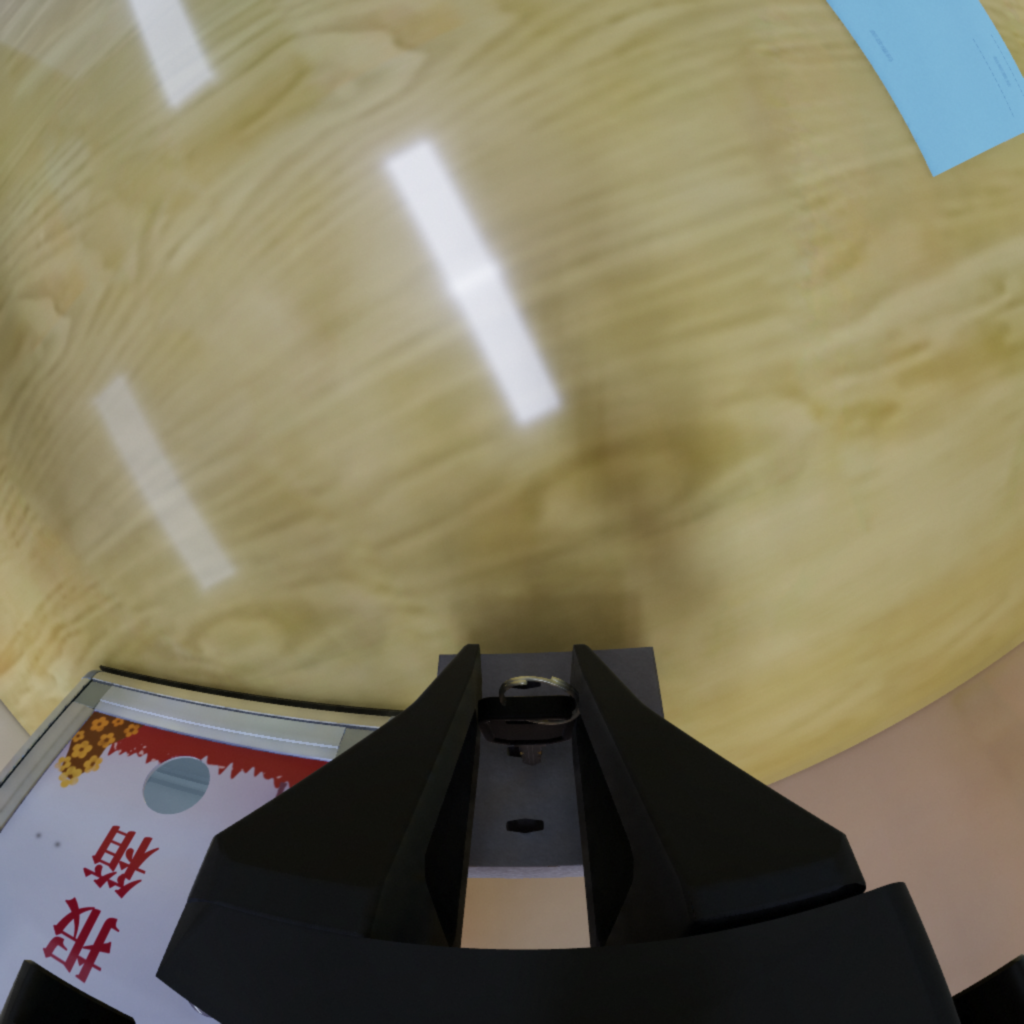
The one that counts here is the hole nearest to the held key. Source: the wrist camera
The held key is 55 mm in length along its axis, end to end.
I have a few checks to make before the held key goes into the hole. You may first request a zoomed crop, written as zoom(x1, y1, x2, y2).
zoom(480, 710, 580, 810)
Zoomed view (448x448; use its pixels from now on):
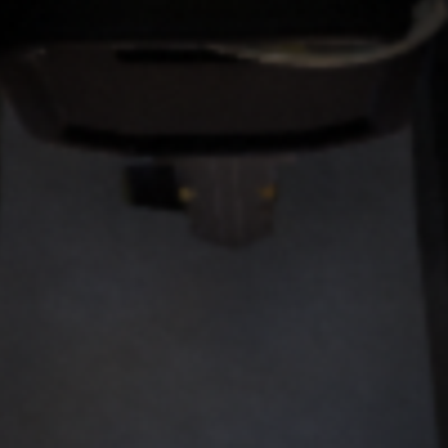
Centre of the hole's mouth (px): (200, 184)
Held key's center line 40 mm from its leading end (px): (208, 13)
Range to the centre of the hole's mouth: 15.3 cm
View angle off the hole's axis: 19°
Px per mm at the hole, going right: 15.8
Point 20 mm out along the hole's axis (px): (185, 70)
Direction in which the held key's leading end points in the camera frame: [0.06, 0.69, 0.72]
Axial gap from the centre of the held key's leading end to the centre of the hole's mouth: 2 mm
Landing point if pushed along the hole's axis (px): (234, 248)
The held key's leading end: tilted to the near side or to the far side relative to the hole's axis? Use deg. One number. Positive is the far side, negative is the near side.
+2
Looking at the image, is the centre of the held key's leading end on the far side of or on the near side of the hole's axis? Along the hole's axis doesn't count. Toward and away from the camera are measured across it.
Near side
